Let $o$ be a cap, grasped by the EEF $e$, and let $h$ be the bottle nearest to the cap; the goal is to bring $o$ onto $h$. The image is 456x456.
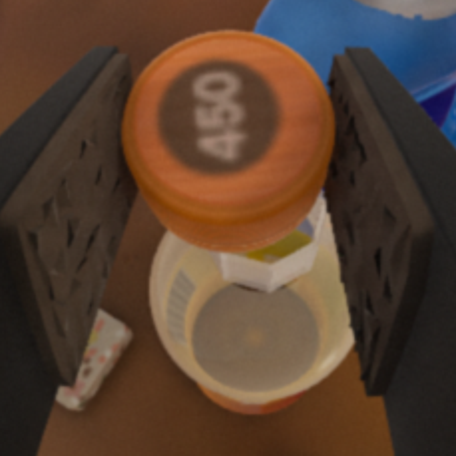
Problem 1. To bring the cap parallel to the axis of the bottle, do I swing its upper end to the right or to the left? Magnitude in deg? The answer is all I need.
0°
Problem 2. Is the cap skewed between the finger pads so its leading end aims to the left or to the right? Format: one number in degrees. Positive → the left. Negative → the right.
-1
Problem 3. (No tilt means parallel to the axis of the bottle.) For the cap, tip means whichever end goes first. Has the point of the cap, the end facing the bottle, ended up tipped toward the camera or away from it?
Away from it
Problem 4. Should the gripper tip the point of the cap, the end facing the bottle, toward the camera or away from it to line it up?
Toward the camera
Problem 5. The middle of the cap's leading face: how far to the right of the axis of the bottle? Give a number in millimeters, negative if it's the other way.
-6
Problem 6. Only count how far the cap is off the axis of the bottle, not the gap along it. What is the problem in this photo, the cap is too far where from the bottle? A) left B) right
A
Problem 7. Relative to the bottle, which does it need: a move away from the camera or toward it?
toward
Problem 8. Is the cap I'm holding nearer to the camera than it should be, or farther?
It's farther than it should be.
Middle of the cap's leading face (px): (231, 163)
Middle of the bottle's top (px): (263, 208)
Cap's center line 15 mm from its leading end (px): (227, 125)
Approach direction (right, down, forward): [0.03, 0.60, 0.80]
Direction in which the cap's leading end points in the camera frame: [0.03, 0.48, 0.88]
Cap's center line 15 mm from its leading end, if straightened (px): (228, 112)
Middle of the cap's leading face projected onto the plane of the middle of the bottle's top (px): (234, 203)
